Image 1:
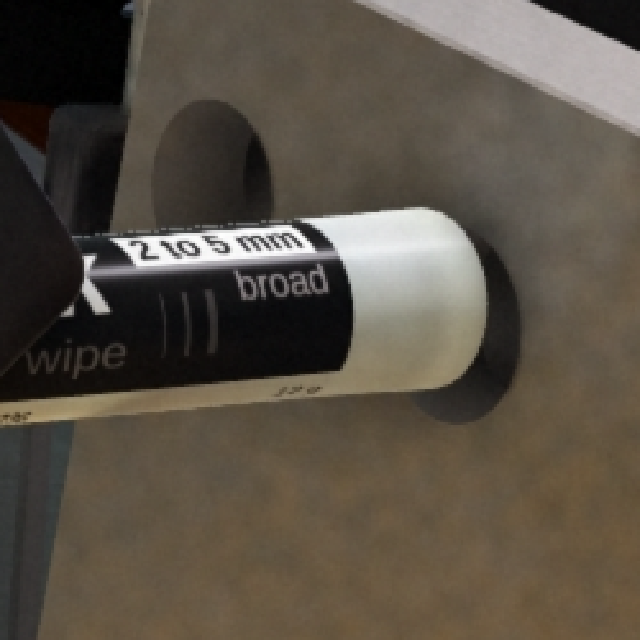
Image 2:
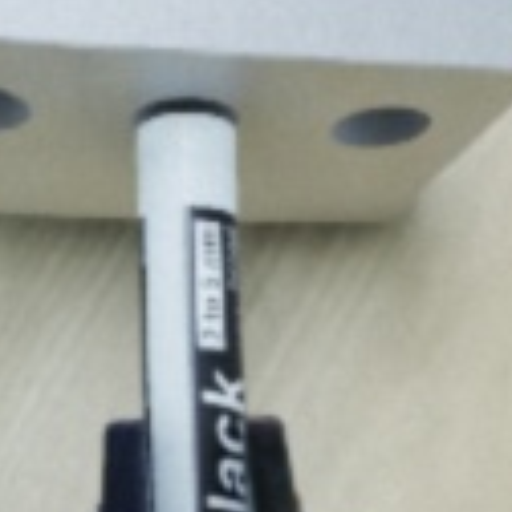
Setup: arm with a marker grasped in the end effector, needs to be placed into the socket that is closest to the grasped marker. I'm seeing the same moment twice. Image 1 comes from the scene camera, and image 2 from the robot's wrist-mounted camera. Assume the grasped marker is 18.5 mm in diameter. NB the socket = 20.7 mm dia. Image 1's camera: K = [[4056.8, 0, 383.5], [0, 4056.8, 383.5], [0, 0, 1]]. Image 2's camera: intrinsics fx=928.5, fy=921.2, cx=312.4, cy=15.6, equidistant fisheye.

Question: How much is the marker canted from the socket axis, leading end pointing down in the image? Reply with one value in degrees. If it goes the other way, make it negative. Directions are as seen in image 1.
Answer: 0.7
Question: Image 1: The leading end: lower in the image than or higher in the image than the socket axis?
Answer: higher
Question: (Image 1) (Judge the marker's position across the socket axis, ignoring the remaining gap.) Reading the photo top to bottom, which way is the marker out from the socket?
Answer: Toward the top
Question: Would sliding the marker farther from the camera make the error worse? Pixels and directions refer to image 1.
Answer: No
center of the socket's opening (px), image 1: [450, 324]
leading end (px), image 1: [428, 298]
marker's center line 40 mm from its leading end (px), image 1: [118, 323]
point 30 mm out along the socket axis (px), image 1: [226, 347]
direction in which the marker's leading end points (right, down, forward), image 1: [0.75, -0.07, 0.66]
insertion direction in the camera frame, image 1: [0.74, -0.08, 0.67]
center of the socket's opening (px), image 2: [184, 120]
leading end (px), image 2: [186, 131]
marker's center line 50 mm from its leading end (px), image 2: [193, 398]
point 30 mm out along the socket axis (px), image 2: [190, 271]
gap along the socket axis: 4 mm
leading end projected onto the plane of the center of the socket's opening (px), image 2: [185, 114]
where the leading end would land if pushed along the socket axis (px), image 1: [454, 296]
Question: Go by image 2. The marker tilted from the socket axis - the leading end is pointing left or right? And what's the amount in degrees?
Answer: right, 0.7 degrees
